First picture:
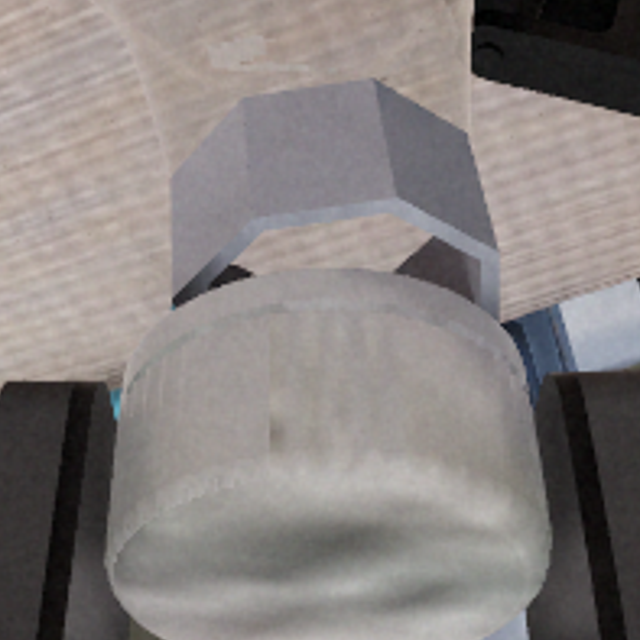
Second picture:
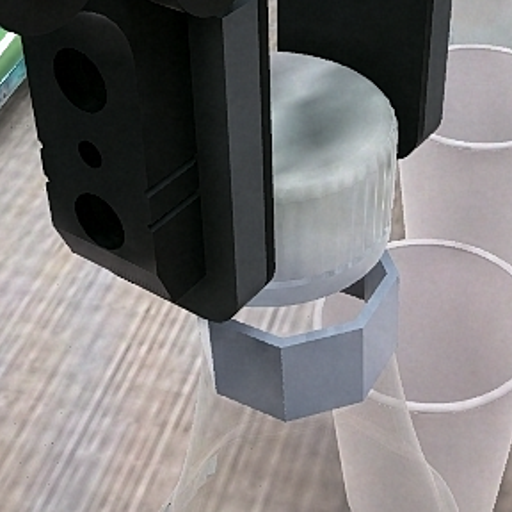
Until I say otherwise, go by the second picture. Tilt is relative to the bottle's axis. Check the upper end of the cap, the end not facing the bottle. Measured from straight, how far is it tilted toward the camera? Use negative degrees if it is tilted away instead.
-3°

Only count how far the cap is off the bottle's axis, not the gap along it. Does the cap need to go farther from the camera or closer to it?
Closer to the camera, by 4.6 mm.

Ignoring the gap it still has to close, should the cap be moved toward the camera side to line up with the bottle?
Yes

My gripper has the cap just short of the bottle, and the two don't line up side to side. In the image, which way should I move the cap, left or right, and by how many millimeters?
Right, 3.0 mm

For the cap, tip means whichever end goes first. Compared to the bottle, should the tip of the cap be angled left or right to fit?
Right.

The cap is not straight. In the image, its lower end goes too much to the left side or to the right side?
left

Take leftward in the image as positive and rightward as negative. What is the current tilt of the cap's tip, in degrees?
3°
